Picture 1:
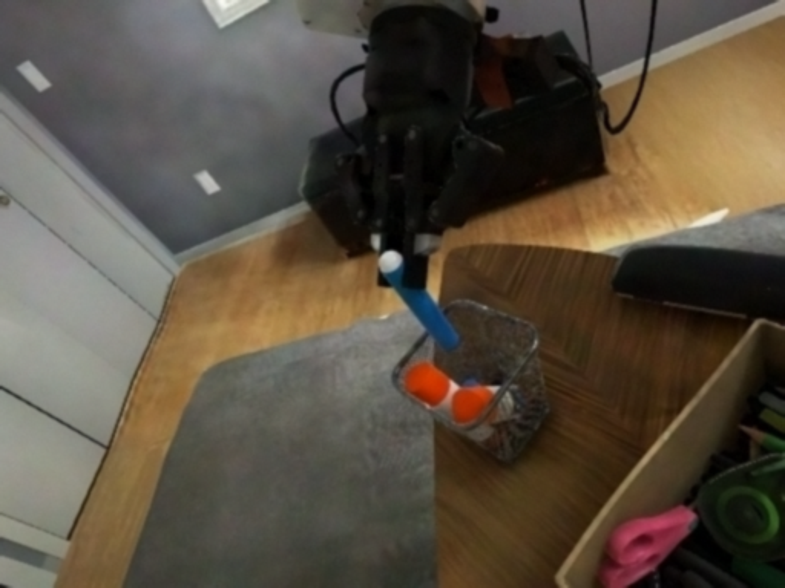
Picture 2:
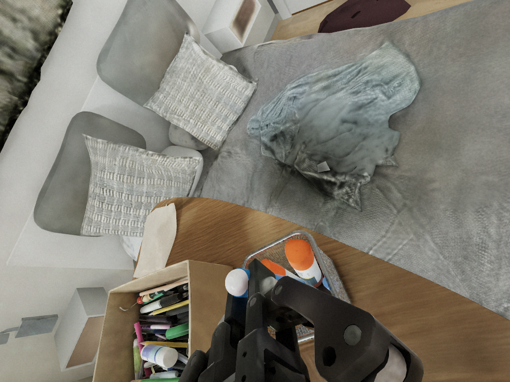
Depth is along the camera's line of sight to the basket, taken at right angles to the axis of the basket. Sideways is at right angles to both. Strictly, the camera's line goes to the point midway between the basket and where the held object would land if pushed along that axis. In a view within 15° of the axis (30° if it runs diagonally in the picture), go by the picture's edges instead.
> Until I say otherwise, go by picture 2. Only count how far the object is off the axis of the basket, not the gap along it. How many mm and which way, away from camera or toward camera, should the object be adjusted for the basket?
17.1 mm away from the camera.
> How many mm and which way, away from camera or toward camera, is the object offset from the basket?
17.1 mm toward the camera.
